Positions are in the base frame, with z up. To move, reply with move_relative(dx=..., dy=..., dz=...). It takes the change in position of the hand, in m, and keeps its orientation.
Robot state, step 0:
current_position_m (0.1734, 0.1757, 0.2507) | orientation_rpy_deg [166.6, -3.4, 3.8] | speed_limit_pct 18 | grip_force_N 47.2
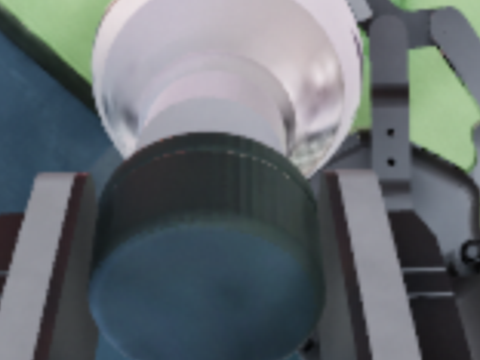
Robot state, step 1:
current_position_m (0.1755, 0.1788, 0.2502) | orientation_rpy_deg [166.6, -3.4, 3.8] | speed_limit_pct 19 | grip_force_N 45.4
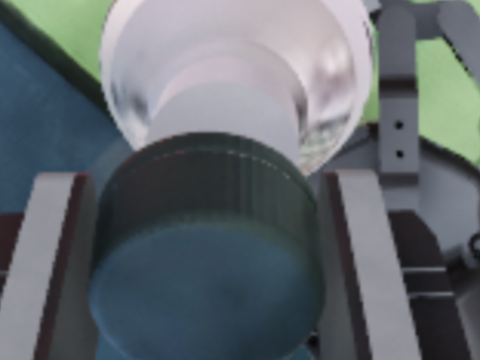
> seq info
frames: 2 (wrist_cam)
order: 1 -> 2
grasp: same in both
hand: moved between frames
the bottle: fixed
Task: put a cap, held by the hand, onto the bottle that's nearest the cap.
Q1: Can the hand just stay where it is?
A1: move_relative(dx=0.0000, dy=0.0000, dz=0.0000)

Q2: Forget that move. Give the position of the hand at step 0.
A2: (0.1734, 0.1757, 0.2507)

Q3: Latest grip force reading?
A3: 45.4 N
